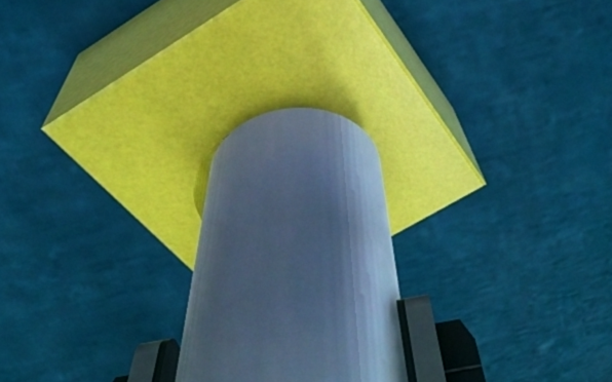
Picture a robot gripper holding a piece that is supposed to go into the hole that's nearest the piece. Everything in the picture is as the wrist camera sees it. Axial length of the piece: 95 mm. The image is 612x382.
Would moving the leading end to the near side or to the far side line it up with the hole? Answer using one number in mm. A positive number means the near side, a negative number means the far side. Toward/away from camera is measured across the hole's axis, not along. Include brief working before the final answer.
Leading end at (295, 175), hole at (280, 189)
Gap along the axis ≈ 11.1 mm
Pushed straight in, it lands at (294, 151)
Its miss has a component of 36.8 px to the near side
Scale that way ≈ 2.75 px/mm
Offset = 36.8 / 2.75 = 13.4 mm
So: -13.4
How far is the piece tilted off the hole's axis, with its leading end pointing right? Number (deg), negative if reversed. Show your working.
Leading end at (295, 175)
50 mm back along its center line: (294, 330)
If it were straight, that would be at (304, 318)
The difference has a component of 10.8 px left
At about 4.67 px/mm, that's 10.8 / 4.67 = 2.3 mm
Its tail end leans asin(2.3 / 50) = 3° that way, so its leading end points right
So: 3
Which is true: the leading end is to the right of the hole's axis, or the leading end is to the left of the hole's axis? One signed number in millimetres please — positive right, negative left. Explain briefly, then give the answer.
Leading end at (295, 175), hole at (280, 189)
Gap along the axis ≈ 11.1 mm
Pushed straight in, it lands at (294, 151)
Its miss has a component of 14.9 px right
Scale that way ≈ 3.41 px/mm
Offset = 14.9 / 3.41 = 4.4 mm
So: 4.4
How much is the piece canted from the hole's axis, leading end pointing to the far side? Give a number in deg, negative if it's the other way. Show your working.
If it were straight, the piece would be seen about 37° from end-on
It's seen about 41° from end-on
Its tail end leans 41 - 37 = 4° to the far side, so its leading end points to the near side
So: -4
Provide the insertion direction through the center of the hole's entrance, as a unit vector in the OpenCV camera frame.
[-0.10, -0.46, 0.88]
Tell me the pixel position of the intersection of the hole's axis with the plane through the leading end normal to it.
(281, 213)
